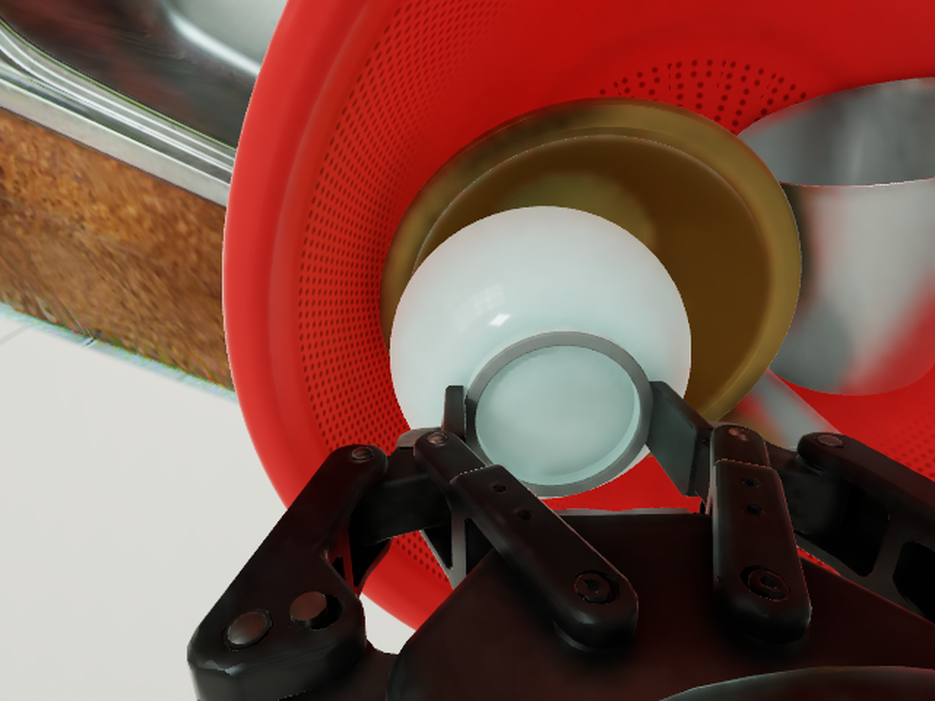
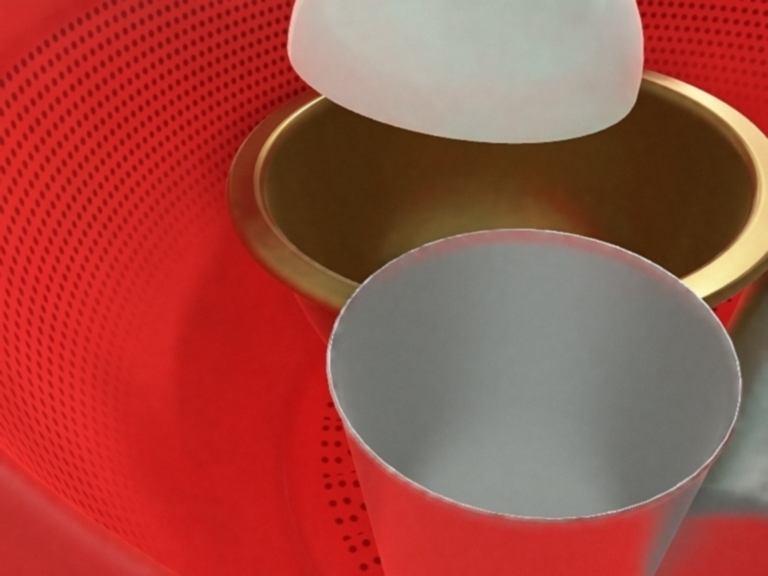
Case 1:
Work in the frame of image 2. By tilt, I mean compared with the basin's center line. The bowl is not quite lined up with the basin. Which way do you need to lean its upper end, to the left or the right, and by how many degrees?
To the left, 9°
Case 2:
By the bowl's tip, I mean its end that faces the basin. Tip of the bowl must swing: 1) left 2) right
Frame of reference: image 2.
2
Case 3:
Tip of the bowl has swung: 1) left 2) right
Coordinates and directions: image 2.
1
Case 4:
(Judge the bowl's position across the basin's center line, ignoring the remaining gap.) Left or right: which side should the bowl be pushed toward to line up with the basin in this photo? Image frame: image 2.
right
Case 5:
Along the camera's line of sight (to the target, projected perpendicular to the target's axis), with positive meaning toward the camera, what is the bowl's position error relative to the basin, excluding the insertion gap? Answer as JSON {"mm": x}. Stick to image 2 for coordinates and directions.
{"mm": -19.9}
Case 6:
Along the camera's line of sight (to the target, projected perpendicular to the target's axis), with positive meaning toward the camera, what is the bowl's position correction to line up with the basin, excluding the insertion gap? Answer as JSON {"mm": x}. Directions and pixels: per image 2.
{"mm": 19.9}
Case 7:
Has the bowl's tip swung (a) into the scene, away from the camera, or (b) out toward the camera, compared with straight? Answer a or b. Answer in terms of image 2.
b
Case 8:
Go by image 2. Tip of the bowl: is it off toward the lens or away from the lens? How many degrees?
Toward the lens, 2°
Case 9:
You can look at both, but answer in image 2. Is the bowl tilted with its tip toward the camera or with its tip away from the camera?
It's tilted 2° with its tip toward the camera.
